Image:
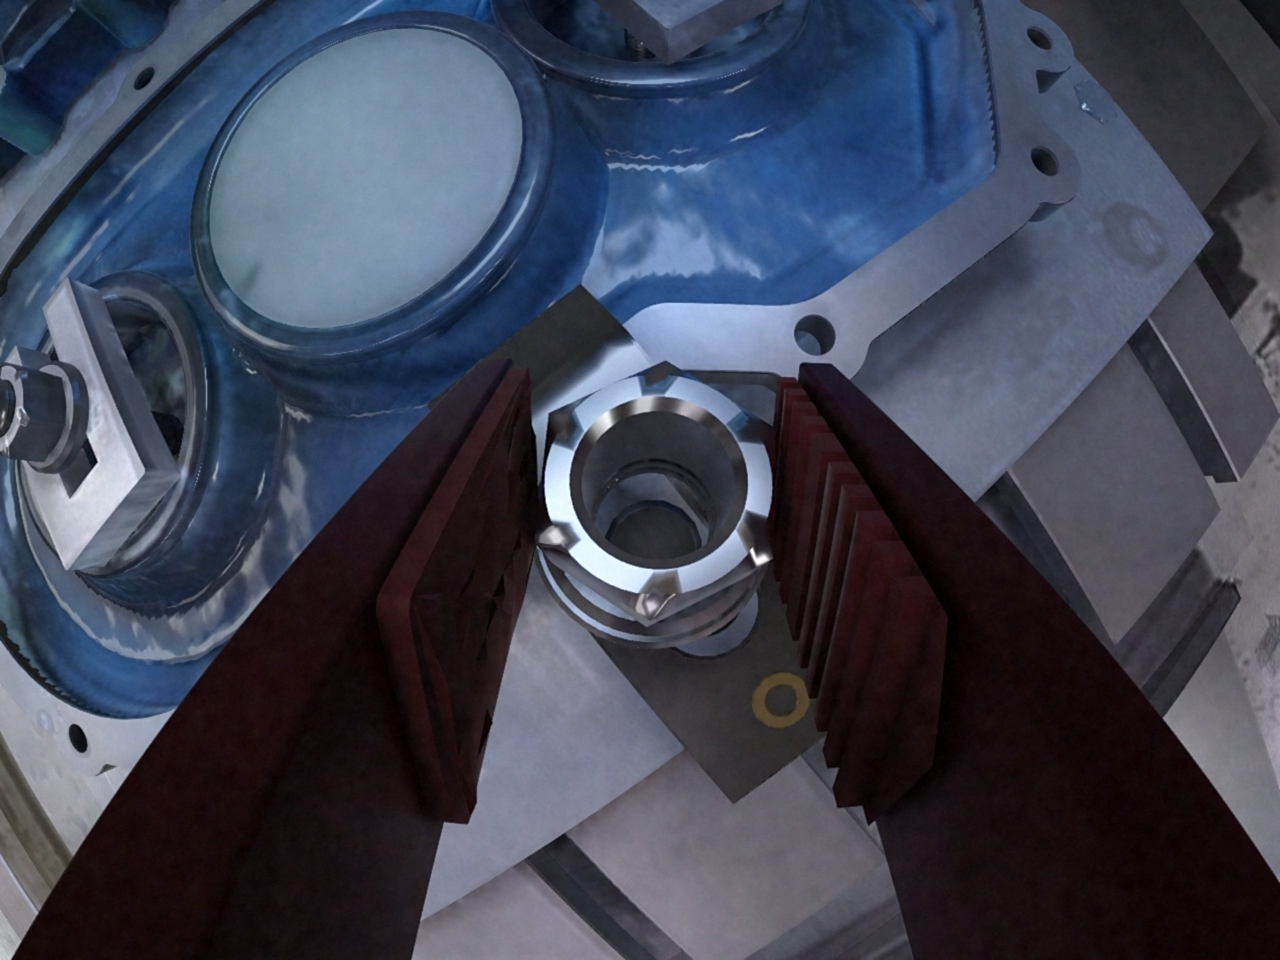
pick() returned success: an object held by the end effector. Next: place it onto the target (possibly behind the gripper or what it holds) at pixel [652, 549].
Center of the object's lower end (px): [652, 528]
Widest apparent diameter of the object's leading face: 237 px
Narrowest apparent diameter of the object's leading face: 232 px
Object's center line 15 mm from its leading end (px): [655, 503]
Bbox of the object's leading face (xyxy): [532, 415, 769, 648]
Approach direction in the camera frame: [0.02, 0.05, 1.00]
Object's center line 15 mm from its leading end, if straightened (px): [651, 531]
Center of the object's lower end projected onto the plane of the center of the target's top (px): [652, 526]

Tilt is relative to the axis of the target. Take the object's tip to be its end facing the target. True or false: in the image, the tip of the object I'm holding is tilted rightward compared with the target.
False

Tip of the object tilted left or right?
Left

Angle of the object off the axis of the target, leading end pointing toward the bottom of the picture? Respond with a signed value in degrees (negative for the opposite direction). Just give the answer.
12

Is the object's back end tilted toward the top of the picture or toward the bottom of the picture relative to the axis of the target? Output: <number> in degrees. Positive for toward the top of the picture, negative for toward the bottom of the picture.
12

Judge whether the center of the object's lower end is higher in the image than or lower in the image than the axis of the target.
Higher

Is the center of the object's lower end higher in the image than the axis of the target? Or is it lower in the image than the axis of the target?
Higher
